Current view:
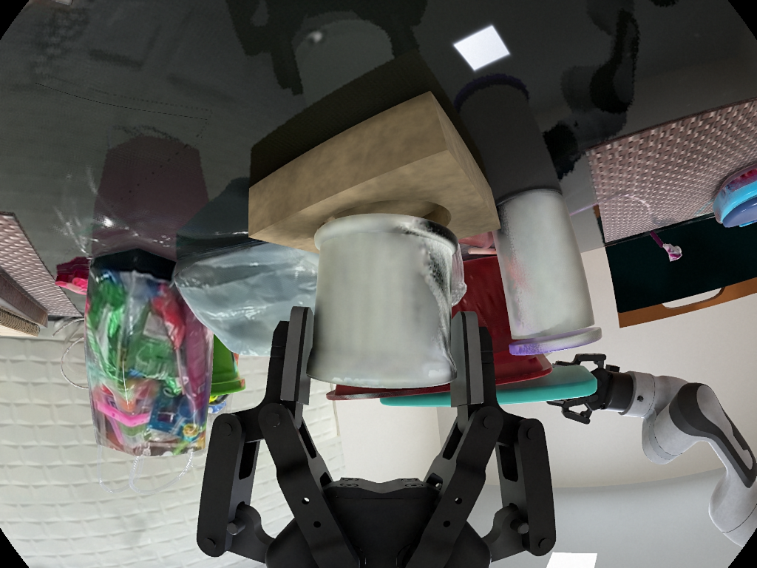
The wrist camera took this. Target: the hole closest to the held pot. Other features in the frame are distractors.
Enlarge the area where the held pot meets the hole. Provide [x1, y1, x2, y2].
[250, 150, 590, 490]
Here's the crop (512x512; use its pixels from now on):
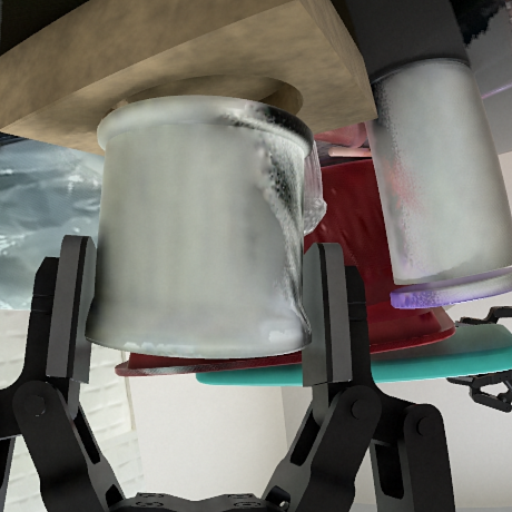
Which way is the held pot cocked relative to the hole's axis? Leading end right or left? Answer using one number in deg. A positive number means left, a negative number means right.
-10
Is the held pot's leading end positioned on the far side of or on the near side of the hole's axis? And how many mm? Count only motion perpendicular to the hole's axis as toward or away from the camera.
7.4 mm to the near side
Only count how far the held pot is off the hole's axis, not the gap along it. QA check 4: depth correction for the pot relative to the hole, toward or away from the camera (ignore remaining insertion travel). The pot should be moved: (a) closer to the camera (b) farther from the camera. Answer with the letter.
b
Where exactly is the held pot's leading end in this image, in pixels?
(205, 133)
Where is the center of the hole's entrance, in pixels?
(202, 119)
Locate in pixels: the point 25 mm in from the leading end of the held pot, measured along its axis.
(201, 215)
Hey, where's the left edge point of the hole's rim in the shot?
(102, 134)
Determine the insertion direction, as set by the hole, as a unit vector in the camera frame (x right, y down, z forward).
[-0.13, -0.98, 0.17]
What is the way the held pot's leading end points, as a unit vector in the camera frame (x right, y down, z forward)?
[0.05, -0.99, 0.16]
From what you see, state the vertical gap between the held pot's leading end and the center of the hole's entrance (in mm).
7.4
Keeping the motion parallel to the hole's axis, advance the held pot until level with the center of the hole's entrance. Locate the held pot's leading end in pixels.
(202, 111)
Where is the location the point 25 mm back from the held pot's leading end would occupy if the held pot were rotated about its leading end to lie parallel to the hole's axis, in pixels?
(216, 214)
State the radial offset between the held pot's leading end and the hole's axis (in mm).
7.4
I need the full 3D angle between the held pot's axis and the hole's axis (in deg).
10
